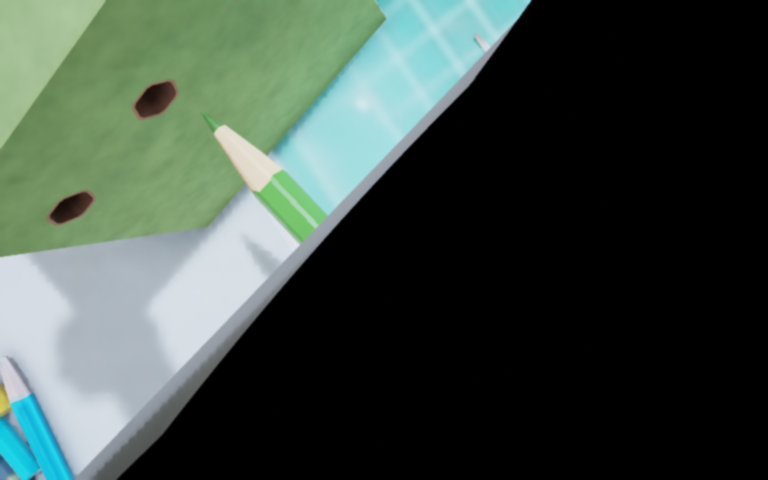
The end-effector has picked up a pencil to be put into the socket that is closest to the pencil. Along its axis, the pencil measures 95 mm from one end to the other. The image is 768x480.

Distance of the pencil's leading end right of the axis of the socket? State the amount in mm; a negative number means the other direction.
4.8

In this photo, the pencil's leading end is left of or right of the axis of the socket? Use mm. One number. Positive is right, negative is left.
4.8

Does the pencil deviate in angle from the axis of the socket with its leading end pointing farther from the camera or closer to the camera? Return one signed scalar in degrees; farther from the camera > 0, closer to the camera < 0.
0

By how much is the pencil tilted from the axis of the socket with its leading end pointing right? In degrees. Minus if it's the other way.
1

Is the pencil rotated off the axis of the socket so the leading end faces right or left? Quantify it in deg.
1° right

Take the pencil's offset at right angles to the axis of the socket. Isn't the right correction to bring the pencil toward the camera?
Yes

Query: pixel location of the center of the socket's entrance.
(156, 99)

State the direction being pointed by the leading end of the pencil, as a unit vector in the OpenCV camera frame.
[-0.69, -0.72, 0.07]

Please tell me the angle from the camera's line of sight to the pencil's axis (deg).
63

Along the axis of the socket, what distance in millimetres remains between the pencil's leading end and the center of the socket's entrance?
6.9 mm

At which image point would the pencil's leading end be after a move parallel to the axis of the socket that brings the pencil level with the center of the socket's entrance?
(178, 87)
